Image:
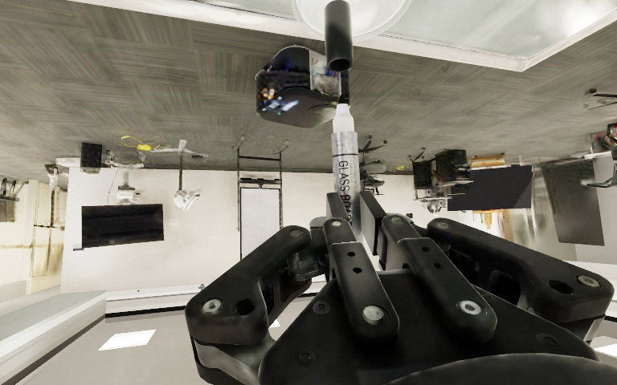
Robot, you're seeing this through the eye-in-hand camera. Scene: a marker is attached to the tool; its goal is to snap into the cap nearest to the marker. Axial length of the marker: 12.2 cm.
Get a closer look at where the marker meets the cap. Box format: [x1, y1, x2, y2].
[250, 20, 380, 150]
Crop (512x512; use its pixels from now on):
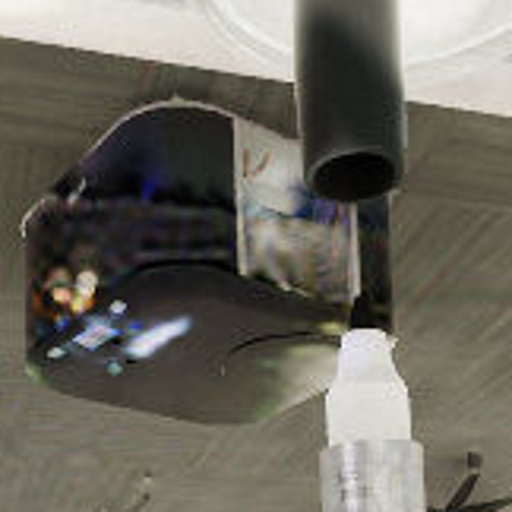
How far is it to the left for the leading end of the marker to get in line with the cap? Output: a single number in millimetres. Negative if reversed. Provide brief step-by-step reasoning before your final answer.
Leading end at (360, 294), cap at (354, 177)
Gap along the axis ≈ 20.4 mm
Pushed straight in, it lands at (354, 171)
Its miss has a component of 0.3 px to the left
Scale that way ≈ 6.43 px/mm
Offset = 0.3 / 6.43 = 0.0 mm
Answer: 0.0
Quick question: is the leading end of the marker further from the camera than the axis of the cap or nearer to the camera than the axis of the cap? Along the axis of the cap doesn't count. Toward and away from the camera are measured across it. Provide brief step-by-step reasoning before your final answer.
Leading end at (360, 294), cap at (354, 177)
Gap along the axis ≈ 20.4 mm
Pushed straight in, it lands at (354, 171)
Its miss has a component of 6.2 px nearer to the camera
Scale that way ≈ 3.6 px/mm
Offset = 6.2 / 3.6 = 1.7 mm
Answer: Nearer
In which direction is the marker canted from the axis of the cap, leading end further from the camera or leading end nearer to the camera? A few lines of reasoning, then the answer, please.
Leading end at (360, 294)
30 mm back along its center line: (372, 488)
If it were straight, that would be at (371, 483)
The difference has a component of 6.1 px further from the camera
At about 1.93 px/mm, that's 6.1 / 1.93 = 3.2 mm
Its rear end leans asin(3.2 / 30) = 6° that way, so its leading end points nearer to the camera
Answer: Nearer
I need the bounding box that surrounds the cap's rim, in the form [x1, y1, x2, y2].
[312, 152, 397, 201]
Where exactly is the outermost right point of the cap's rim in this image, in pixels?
(397, 172)
